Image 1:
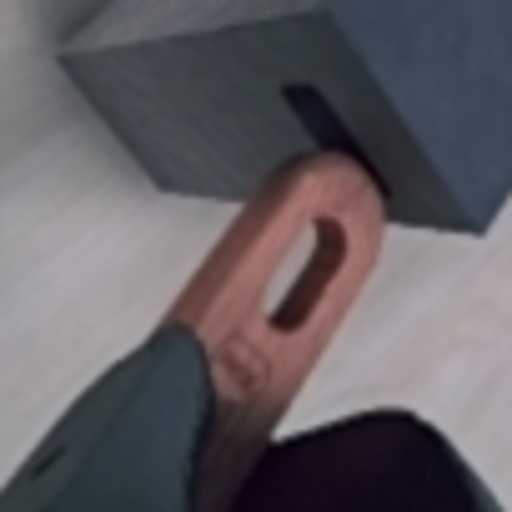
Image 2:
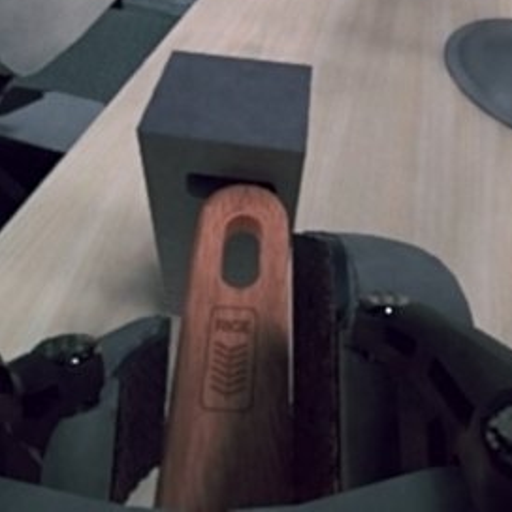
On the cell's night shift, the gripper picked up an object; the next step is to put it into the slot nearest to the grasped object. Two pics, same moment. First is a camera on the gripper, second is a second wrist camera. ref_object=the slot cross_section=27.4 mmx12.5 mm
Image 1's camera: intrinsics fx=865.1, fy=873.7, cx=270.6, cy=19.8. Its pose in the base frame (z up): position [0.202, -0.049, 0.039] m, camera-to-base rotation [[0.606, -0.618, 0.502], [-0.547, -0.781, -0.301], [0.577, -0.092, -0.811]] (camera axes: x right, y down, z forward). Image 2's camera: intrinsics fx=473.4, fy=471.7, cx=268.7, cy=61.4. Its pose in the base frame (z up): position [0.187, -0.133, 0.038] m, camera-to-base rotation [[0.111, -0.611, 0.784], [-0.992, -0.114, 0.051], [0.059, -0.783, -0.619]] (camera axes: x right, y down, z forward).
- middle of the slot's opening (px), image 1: (335, 142)
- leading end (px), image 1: (354, 170)
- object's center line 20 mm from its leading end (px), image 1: (291, 263)
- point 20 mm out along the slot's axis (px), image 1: (267, 225)
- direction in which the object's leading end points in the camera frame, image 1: [0.57, -0.69, 0.46]
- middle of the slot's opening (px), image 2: (230, 190)
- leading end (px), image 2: (245, 191)
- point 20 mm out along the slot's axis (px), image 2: (217, 251)
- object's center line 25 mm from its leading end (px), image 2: (239, 274)
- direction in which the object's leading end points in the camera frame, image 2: [0.02, -0.64, 0.77]
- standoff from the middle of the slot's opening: 2 mm
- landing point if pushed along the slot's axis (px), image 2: (246, 186)
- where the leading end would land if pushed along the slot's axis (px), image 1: (360, 163)

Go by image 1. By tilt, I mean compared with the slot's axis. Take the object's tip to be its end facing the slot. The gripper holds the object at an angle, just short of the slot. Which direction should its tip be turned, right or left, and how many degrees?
Right, 3.7 degrees

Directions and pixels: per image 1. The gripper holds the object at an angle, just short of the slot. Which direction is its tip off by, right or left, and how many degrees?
Left, 3.7 degrees

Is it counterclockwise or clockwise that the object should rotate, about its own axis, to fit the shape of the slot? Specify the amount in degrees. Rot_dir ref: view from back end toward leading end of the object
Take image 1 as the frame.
0.1° counterclockwise

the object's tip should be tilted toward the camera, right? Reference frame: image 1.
no

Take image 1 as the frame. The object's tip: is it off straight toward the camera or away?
Toward, by 3.7°.

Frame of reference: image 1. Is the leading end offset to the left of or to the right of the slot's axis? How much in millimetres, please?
6 mm right

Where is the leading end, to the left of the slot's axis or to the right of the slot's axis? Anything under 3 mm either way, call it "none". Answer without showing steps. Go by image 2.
right

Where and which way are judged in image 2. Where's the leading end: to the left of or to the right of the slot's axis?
right
